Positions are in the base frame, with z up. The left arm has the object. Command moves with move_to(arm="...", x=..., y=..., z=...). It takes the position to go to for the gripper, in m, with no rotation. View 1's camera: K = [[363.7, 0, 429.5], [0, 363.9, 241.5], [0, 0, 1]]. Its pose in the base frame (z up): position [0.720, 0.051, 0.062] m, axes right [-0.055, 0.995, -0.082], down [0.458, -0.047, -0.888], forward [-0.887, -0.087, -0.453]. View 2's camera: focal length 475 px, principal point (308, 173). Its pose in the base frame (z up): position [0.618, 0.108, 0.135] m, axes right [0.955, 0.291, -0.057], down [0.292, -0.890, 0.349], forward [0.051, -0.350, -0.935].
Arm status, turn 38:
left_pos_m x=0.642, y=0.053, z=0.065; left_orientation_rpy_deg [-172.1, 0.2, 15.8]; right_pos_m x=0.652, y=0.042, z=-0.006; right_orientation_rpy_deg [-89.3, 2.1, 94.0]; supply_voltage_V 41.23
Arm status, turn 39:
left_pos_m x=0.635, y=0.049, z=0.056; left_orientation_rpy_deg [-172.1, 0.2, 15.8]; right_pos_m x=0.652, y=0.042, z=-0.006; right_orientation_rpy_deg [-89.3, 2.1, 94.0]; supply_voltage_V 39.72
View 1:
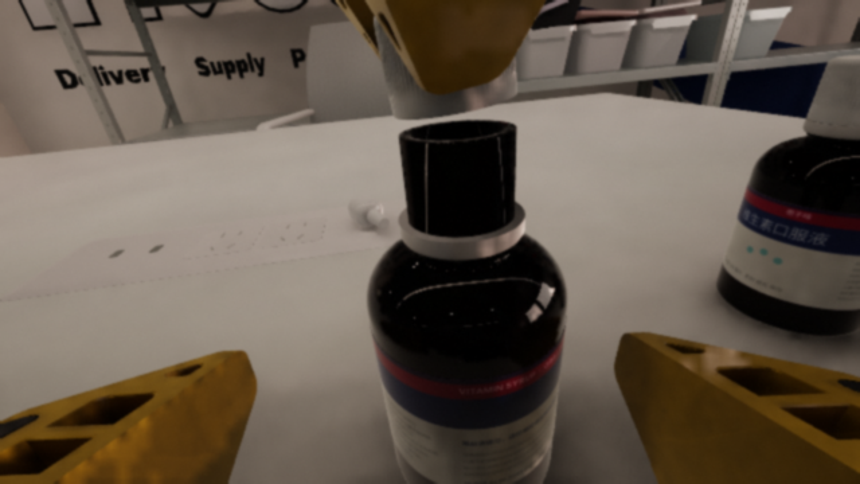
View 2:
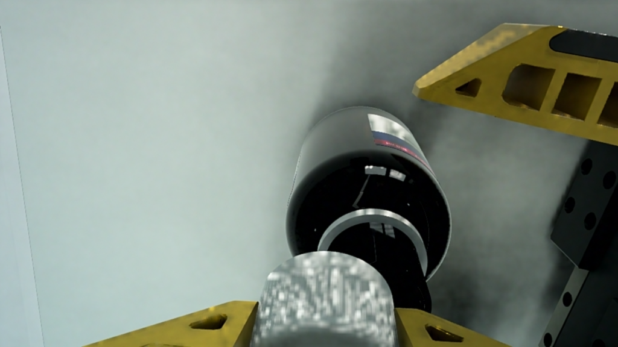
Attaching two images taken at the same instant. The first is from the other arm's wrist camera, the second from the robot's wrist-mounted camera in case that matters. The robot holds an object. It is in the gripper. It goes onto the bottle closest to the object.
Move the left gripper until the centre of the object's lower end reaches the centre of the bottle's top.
move_to(arm="left", x=0.646, y=0.049, z=0.052)
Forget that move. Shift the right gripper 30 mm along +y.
move_to(arm="right", x=0.652, y=0.072, z=-0.006)
